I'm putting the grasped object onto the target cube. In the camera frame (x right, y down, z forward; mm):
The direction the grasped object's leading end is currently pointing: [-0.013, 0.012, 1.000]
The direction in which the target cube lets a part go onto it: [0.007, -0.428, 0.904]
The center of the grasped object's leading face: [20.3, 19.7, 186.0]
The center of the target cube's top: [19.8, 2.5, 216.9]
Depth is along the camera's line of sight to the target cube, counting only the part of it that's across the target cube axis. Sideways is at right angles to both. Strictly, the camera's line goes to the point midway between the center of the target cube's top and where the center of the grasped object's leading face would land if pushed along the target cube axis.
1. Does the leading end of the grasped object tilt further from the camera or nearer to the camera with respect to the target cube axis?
further
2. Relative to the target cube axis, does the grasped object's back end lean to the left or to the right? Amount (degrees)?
6 degrees right
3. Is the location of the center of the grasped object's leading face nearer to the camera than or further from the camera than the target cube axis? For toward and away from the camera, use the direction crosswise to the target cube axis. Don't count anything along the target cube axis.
further
